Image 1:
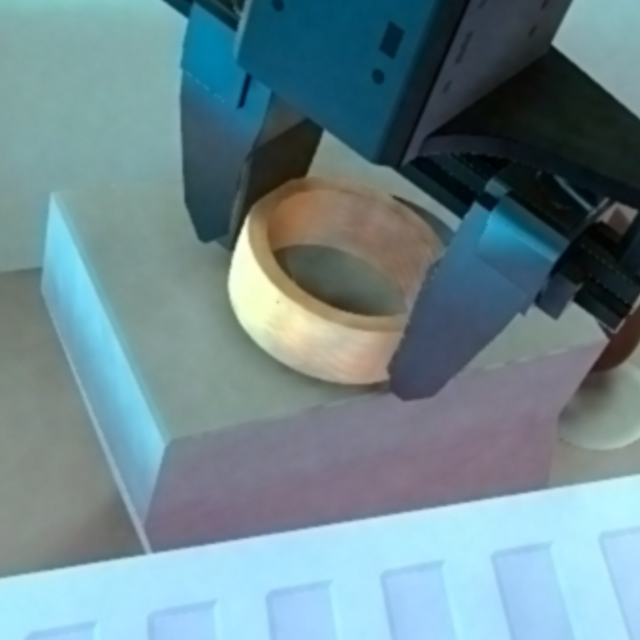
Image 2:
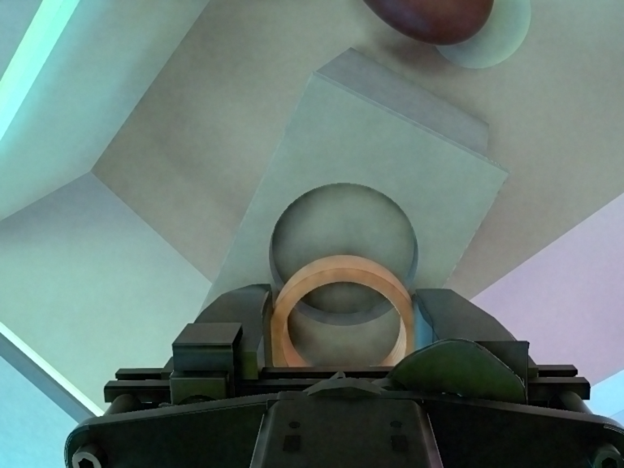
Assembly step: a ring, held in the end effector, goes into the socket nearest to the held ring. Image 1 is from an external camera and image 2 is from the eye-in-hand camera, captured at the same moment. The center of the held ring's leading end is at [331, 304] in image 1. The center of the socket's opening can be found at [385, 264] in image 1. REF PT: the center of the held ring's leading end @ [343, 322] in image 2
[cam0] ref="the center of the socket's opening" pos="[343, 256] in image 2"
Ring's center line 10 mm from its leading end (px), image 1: [346, 269]
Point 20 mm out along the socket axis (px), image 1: [414, 195]
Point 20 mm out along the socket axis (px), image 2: [344, 280]
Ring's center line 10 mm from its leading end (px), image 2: [343, 335]
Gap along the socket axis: 2 mm
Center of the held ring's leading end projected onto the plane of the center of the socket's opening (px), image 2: [343, 320]
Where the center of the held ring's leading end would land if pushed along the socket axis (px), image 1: [329, 310]
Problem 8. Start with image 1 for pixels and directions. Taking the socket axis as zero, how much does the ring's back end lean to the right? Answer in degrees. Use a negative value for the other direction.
1
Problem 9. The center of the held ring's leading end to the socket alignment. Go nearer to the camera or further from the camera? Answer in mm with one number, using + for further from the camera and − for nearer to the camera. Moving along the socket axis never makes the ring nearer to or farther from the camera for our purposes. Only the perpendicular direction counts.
18
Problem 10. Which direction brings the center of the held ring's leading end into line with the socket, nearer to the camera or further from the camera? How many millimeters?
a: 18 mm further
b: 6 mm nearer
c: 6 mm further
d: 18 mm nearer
a
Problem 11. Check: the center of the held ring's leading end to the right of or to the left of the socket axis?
Left
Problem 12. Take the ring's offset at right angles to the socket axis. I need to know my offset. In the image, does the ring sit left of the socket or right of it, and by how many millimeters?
Left of it, 7 mm
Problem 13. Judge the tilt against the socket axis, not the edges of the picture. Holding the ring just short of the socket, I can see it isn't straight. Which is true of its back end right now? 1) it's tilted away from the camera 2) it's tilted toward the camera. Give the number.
1
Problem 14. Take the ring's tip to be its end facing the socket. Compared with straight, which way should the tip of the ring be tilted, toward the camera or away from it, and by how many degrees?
Away from the camera, 4°
